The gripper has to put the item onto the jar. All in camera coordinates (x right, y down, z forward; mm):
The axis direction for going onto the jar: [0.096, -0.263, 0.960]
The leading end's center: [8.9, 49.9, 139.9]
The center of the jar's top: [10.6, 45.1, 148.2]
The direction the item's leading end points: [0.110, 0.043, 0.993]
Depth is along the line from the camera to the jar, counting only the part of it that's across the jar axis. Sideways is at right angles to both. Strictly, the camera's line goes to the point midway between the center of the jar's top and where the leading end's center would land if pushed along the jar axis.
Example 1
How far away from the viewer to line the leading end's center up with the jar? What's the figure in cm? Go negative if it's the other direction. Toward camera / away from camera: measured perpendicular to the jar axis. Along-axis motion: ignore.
-0.25
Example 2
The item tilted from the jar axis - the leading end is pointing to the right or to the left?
Right
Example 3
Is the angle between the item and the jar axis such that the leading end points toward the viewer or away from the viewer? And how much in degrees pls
18 deg away
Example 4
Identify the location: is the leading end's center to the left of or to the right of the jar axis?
Left
